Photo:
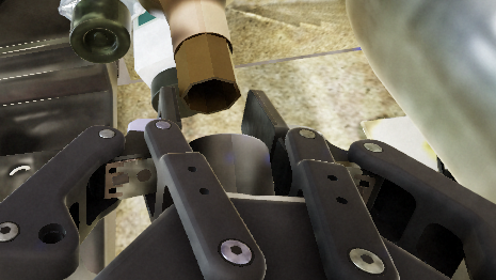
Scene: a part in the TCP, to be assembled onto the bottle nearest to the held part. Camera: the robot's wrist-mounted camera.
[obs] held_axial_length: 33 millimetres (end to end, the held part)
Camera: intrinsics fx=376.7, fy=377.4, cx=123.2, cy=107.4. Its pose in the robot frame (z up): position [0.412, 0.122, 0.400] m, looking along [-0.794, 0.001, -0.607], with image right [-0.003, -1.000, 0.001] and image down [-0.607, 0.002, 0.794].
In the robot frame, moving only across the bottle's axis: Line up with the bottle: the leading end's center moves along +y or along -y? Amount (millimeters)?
0 mm
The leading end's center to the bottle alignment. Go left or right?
left
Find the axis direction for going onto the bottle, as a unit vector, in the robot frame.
[0.00, 0.00, -1.00]
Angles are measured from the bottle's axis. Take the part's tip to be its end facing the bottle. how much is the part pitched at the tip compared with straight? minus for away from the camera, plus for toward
+5°
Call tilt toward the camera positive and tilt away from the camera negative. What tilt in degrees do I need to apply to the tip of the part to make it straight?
-5°
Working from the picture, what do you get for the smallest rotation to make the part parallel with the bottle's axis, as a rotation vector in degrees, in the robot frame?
[4, 6, 0]
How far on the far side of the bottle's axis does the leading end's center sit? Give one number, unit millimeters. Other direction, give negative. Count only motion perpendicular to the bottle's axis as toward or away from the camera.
-4
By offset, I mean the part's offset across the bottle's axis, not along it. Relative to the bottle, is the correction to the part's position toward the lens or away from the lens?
Away from the lens
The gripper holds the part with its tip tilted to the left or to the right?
The tip is tilted to the right.
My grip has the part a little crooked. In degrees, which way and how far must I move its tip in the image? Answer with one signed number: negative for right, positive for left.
5°
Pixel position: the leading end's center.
(223, 150)
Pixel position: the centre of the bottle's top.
(210, 97)
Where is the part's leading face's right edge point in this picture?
(268, 147)
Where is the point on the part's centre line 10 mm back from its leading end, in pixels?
(225, 176)
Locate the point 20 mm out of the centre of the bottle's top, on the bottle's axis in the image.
(217, 136)
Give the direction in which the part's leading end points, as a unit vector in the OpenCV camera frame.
[0.06, -0.85, 0.52]
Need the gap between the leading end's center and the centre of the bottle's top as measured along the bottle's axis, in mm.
29
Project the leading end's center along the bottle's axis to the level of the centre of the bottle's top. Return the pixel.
(212, 90)
